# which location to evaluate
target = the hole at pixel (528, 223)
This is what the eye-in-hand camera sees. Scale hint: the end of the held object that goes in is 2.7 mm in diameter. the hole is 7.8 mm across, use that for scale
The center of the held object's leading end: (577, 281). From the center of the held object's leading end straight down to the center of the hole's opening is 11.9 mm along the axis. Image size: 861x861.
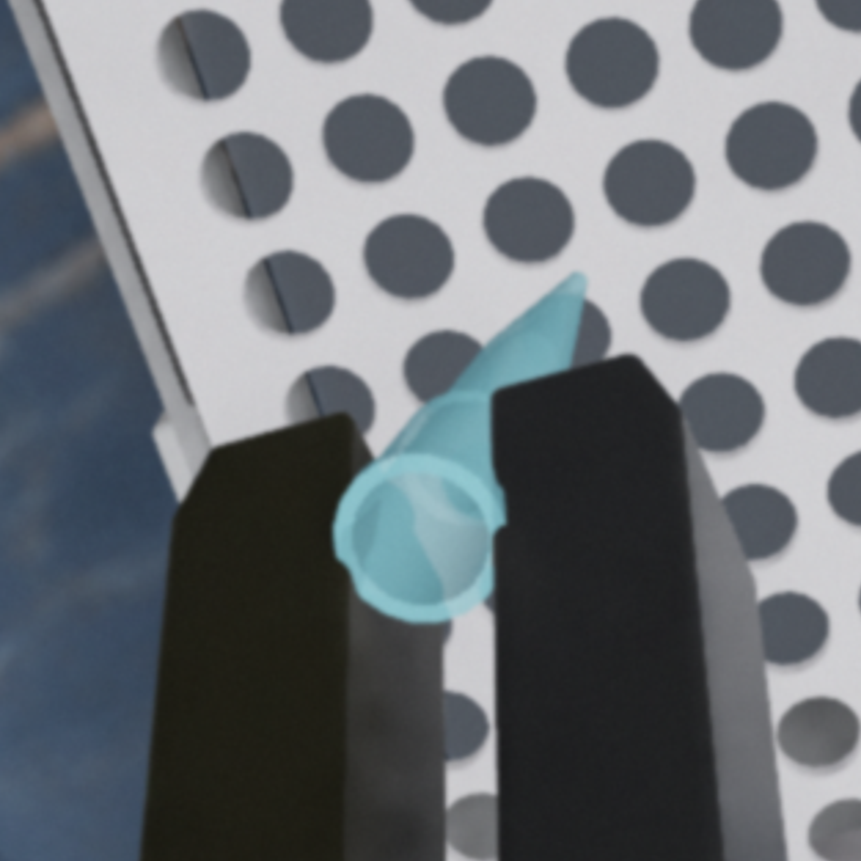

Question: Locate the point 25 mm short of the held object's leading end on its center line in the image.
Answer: (534, 351)
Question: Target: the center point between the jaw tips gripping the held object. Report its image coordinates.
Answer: (468, 462)
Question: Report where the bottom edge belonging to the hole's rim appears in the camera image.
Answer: (528, 268)
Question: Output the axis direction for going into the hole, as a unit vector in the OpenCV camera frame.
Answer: [-0.01, -0.33, 0.95]
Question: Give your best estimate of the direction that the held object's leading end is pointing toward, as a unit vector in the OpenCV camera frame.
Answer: [0.11, -0.27, 0.96]
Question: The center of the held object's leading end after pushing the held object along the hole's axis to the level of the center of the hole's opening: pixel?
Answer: (578, 246)
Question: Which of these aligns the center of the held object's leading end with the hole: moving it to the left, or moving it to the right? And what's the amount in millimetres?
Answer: 4.2 mm left
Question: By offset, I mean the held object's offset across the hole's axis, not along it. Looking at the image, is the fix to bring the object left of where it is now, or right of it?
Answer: The fix is to bring it left.
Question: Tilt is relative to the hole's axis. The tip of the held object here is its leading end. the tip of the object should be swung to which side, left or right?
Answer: left
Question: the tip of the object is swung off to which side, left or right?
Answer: right
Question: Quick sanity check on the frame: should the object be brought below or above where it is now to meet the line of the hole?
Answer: Above
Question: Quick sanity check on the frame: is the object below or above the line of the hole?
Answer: Below
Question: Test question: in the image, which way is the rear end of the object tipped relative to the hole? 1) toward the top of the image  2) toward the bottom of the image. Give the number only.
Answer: 1
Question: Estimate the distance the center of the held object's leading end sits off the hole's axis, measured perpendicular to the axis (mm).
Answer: 4.6
